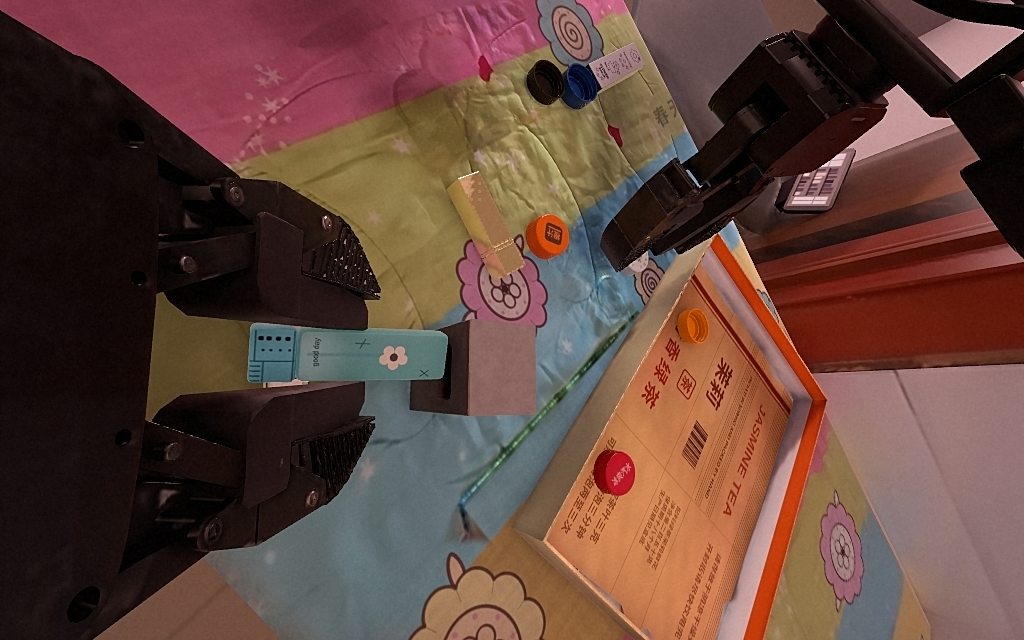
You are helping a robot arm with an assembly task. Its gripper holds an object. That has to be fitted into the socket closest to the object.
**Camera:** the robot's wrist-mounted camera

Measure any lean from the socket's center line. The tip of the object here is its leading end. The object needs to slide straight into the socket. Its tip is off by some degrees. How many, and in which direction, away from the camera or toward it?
2 degrees, toward the camera.
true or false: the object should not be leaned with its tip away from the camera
false
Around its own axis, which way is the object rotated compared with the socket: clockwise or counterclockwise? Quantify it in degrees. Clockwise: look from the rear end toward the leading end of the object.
clockwise, 19°
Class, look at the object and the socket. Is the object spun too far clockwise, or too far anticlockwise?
clockwise
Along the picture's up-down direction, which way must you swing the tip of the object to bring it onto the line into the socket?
Downward
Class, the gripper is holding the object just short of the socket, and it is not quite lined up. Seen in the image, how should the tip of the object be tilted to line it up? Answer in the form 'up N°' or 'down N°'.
down 2°
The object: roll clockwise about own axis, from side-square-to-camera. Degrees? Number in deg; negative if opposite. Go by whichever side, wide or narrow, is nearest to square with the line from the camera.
15
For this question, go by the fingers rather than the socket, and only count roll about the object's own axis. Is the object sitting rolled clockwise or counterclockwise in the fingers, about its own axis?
clockwise
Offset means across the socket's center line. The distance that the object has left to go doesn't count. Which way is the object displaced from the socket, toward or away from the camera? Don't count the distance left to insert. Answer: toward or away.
toward
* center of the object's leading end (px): (443, 354)
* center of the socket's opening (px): (444, 372)
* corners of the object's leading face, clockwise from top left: (442, 330), (450, 335), (444, 379), (437, 373)
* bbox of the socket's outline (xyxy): [436, 342, 452, 400]
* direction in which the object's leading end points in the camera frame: [0.86, 0.05, 0.51]
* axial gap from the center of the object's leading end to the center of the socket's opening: 1.7 mm
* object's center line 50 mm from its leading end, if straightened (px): (335, 348)
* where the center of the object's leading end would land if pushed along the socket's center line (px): (446, 355)
